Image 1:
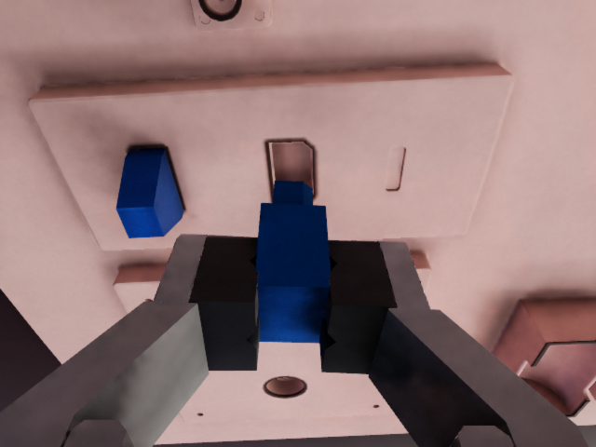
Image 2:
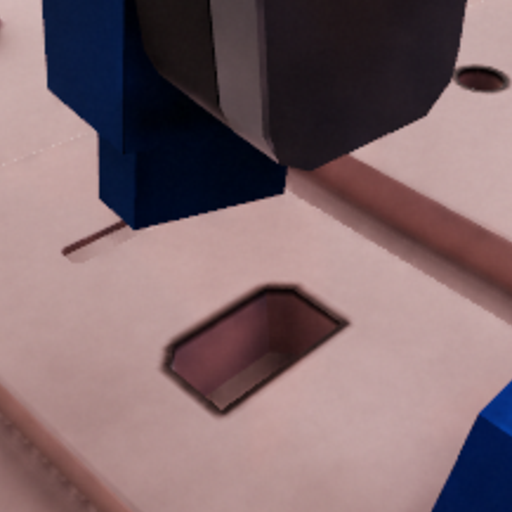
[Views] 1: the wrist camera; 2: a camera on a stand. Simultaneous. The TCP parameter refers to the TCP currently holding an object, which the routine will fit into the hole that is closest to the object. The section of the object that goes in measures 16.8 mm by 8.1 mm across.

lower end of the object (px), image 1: [292, 208]
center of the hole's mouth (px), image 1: [292, 174]
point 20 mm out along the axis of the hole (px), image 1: [294, 220]
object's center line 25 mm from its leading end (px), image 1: [290, 314]
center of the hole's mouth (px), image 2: [252, 338]
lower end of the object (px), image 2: [190, 191]
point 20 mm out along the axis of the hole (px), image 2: [245, 199]
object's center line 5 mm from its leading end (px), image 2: [194, 141]
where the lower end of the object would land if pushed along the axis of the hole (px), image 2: [210, 367]
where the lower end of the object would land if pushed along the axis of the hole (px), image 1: [291, 153]
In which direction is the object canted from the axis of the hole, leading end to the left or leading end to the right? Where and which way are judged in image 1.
right
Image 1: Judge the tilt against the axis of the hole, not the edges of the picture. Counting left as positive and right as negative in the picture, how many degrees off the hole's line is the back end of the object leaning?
2°
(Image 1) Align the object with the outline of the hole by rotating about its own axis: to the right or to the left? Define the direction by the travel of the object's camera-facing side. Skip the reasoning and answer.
left
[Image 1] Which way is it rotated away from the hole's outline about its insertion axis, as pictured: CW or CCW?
CW
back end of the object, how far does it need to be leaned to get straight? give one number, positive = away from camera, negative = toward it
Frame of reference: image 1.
-10°
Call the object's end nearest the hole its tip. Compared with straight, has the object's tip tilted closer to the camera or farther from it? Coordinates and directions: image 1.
Closer to the camera.
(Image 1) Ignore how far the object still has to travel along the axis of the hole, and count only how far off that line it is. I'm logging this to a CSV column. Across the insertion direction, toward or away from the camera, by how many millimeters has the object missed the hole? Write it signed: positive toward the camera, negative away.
6.7
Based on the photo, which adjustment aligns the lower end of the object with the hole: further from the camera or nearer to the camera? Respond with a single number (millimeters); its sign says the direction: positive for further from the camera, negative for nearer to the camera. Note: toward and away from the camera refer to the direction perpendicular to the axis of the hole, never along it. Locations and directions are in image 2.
4.2
